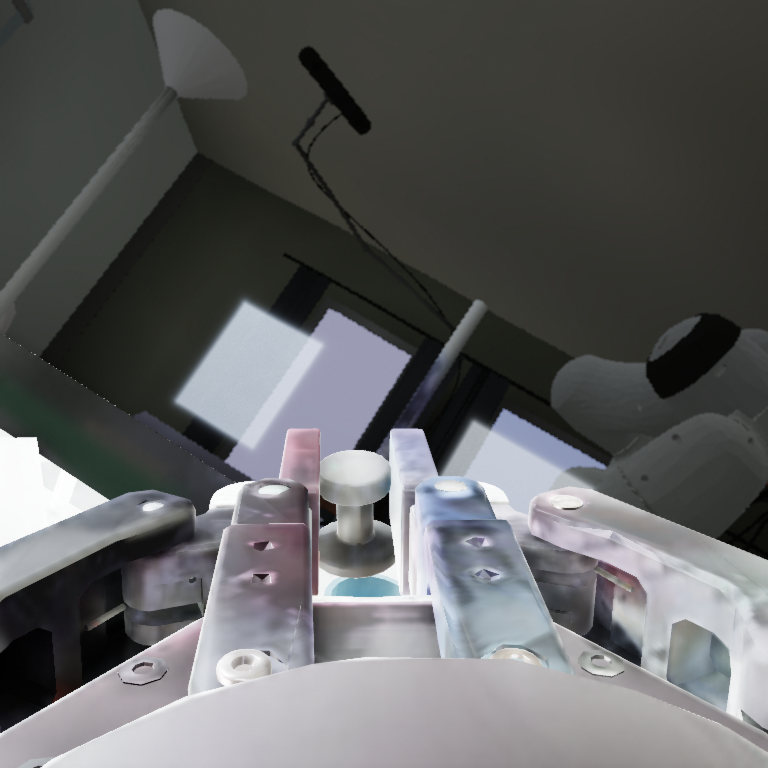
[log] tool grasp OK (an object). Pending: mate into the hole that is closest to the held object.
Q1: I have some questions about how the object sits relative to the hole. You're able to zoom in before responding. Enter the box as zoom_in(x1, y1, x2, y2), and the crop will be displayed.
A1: zoom_in(160, 370, 490, 700)
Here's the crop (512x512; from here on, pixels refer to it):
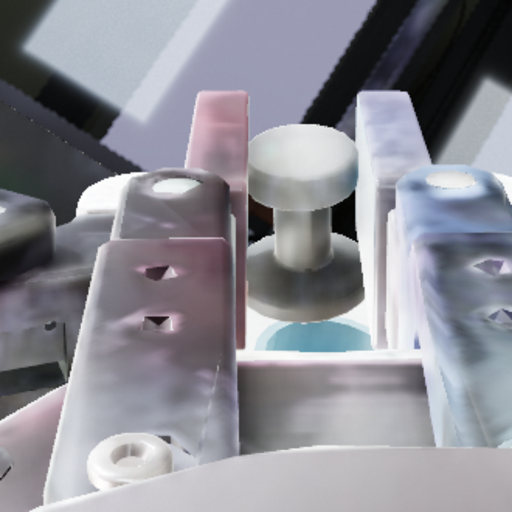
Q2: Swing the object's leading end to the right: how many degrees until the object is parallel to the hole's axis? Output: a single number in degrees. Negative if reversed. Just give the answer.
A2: -11.5
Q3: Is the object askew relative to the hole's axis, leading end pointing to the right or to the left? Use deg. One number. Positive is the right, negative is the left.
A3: +11.5
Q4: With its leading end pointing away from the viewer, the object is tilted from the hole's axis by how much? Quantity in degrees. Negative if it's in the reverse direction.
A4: +1.9
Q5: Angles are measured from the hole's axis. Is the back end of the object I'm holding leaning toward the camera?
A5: Yes.
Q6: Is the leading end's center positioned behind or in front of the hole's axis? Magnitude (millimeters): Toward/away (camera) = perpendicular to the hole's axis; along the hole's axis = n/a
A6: 5 mm in front
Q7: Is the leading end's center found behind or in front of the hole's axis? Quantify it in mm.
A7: 5 mm in front
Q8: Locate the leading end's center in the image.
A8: [304, 283]
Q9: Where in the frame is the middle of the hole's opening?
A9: [331, 362]
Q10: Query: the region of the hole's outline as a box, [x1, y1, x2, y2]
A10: [264, 320, 397, 409]
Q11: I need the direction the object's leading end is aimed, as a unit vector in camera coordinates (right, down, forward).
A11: [0.01, 0.92, 0.39]
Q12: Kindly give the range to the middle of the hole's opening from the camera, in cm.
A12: 19.7 cm
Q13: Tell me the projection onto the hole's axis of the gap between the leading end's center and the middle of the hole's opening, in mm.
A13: 16
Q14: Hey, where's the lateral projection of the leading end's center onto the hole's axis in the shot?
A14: [351, 276]
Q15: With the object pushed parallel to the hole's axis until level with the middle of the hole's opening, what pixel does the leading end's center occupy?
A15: [285, 371]
